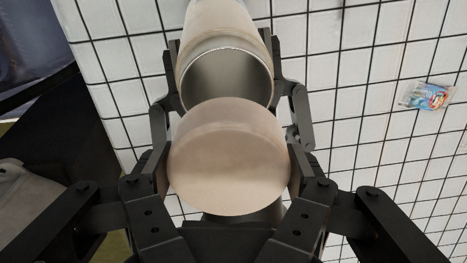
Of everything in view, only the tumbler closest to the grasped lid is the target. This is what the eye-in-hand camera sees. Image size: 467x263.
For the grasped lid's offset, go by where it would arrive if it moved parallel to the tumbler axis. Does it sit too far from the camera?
Yes.
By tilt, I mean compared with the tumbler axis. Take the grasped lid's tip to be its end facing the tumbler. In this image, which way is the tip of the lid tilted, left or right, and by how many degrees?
Right, 5 degrees
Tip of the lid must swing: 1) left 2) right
1
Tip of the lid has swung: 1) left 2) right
2
